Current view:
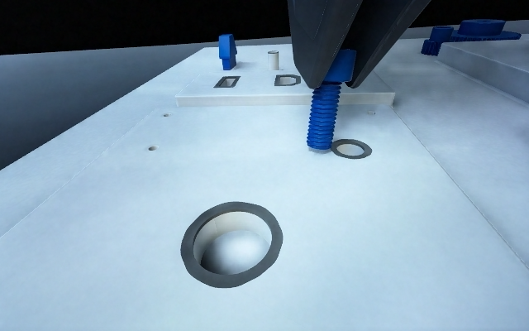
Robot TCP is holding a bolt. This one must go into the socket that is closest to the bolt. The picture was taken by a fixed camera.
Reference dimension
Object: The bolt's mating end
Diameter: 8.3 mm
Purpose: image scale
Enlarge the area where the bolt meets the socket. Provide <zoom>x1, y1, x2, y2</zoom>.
<zoom>250, 70, 380, 200</zoom>
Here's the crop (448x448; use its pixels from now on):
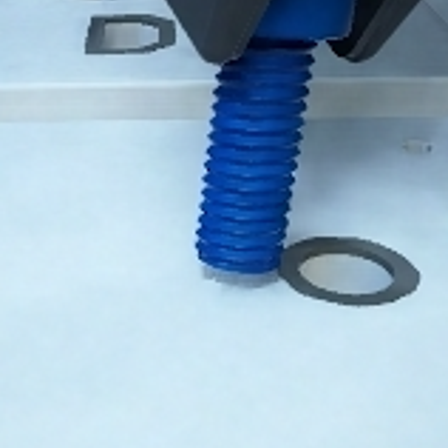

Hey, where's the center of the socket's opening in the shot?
(345, 269)

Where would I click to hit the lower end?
(236, 257)

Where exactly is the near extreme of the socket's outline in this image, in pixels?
(345, 294)

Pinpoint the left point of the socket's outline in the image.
(297, 264)

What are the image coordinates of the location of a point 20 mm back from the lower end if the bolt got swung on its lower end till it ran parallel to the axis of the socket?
(255, 43)

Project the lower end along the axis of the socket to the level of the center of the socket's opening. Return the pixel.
(235, 273)

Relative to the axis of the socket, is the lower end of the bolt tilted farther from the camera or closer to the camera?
closer

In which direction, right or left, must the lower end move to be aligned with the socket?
right

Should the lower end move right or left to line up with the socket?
right
